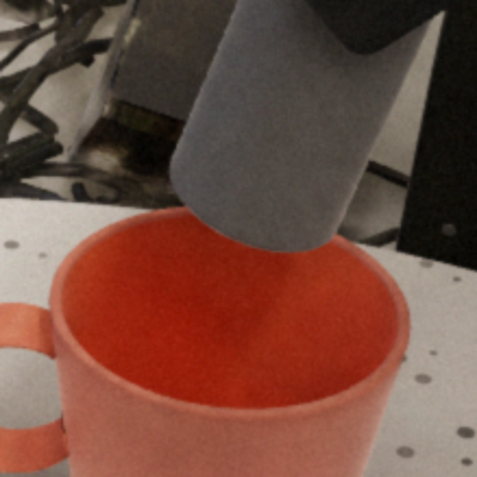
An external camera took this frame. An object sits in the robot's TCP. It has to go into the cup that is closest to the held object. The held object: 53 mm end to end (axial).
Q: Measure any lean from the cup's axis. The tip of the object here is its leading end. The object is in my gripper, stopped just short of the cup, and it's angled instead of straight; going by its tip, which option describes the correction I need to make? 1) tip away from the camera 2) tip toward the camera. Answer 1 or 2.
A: 1
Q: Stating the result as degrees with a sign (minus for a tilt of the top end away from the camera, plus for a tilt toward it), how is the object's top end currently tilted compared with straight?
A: -2°
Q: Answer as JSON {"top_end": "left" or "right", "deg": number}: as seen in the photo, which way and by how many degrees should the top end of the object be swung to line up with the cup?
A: {"top_end": "left", "deg": 15}
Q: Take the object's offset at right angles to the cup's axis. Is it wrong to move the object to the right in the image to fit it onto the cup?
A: Yes
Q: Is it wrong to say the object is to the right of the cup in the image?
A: No
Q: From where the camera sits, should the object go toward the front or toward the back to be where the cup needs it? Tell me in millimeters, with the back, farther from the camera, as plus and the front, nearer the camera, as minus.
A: +1.8 mm
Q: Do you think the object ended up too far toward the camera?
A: Yes
